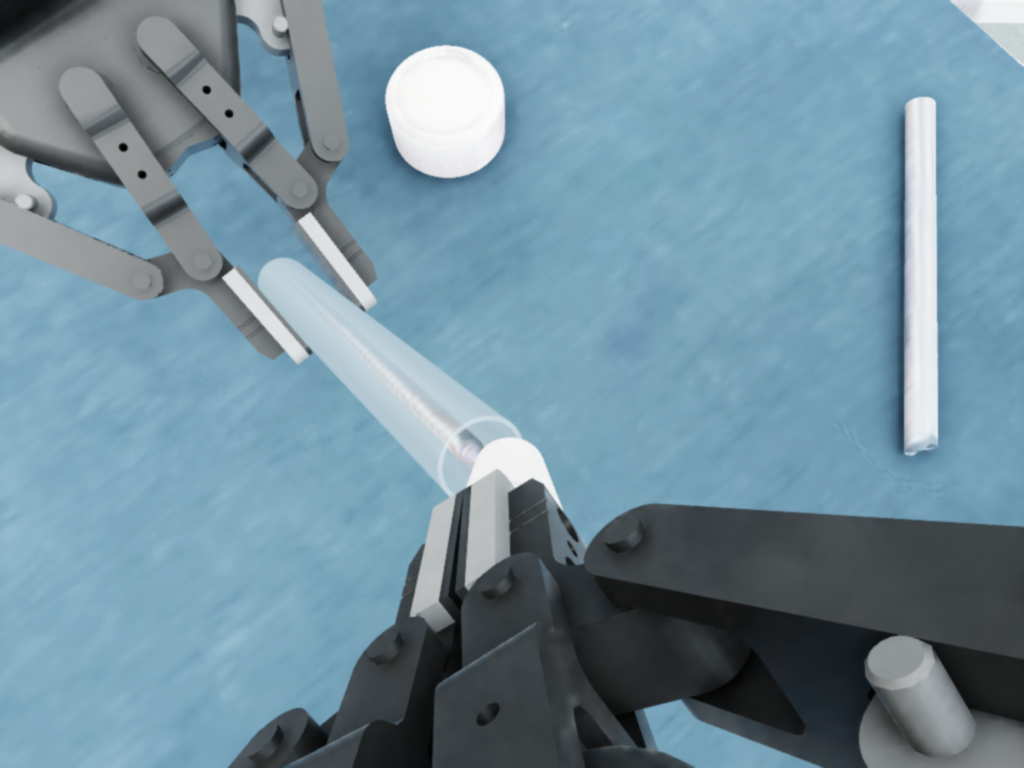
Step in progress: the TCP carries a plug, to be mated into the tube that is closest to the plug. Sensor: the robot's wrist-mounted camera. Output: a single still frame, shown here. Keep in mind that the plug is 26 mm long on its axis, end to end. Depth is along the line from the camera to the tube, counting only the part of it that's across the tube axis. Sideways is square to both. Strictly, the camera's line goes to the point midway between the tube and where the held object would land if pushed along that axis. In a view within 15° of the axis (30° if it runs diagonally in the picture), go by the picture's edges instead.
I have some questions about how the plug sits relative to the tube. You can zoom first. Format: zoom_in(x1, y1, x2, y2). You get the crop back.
zoom_in(420, 350, 620, 550)
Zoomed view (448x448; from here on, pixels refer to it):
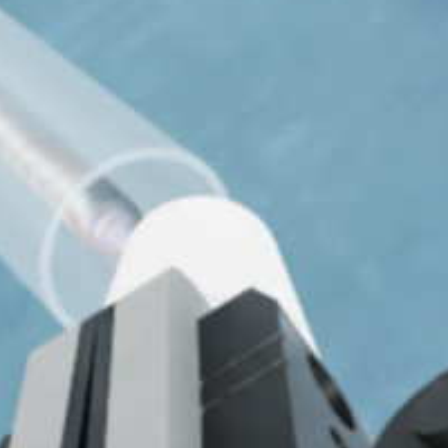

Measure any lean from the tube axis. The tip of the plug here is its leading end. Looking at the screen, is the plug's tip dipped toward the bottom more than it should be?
No

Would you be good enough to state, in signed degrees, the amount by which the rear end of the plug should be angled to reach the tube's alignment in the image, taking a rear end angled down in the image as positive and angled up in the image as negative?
-20°

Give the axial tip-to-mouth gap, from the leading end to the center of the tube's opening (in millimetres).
5.8

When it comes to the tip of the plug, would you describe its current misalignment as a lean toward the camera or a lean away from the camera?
Away

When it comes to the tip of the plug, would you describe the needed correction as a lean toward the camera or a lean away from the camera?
Toward

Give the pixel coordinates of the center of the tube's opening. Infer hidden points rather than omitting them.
(141, 249)

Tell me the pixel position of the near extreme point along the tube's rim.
(79, 197)

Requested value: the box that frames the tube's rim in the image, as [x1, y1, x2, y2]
[53, 160, 224, 336]

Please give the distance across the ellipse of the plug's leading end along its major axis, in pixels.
159

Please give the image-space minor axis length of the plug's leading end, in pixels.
143

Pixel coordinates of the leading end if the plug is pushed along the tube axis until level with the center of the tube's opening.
(174, 242)

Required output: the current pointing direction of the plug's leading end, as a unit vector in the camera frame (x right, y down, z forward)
[-0.01, -0.34, 0.94]

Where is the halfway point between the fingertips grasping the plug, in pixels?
(177, 435)

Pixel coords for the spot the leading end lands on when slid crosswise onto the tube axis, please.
(167, 272)

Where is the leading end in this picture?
(201, 265)

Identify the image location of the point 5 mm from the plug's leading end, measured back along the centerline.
(201, 288)

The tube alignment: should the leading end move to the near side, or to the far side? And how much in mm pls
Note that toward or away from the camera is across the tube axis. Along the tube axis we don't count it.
2.5 mm to the near side
